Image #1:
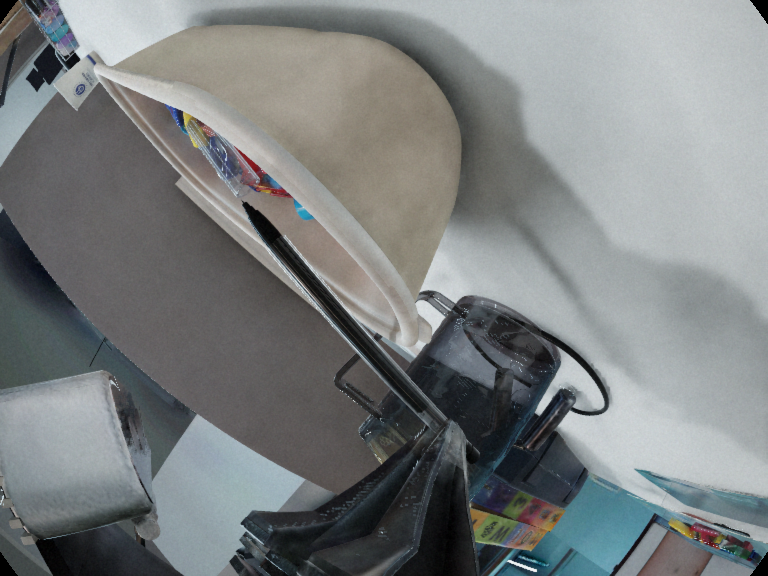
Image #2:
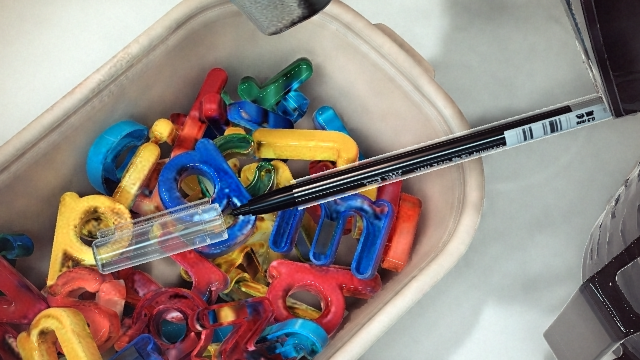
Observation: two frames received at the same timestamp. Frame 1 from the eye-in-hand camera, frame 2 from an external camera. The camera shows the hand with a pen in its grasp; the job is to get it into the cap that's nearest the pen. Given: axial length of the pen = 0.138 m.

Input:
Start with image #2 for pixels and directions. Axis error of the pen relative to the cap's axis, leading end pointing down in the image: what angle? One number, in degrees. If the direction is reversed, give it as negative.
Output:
0
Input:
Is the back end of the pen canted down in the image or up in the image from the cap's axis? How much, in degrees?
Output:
0°
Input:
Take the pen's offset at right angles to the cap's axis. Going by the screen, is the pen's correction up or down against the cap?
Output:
The correction is down on the screen.
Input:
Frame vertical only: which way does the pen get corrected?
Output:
Toward the bottom
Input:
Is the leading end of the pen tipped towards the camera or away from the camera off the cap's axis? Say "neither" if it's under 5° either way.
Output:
neither
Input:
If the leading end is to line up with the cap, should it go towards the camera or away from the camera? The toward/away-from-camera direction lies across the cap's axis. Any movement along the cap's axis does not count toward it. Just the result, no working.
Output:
Away
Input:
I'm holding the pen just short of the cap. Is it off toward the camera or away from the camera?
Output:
It's off toward the camera.
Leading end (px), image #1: [241, 199]
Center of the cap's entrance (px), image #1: [248, 188]
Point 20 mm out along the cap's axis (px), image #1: [283, 231]
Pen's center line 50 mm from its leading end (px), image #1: [333, 310]
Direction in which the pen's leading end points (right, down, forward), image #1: [-0.63, -0.75, -0.17]
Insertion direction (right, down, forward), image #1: [-0.63, -0.76, -0.16]
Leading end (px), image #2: [225, 215]
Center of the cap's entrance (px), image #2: [222, 220]
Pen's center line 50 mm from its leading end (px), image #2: [399, 165]
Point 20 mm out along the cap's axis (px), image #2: [290, 200]
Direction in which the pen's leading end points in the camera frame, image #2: [-0.96, 0.28, -0.03]
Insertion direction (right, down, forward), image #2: [-0.96, 0.29, -0.02]
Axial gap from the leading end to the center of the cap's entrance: 2 mm
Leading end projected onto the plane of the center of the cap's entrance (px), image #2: [220, 216]
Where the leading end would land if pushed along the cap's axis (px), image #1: [238, 196]
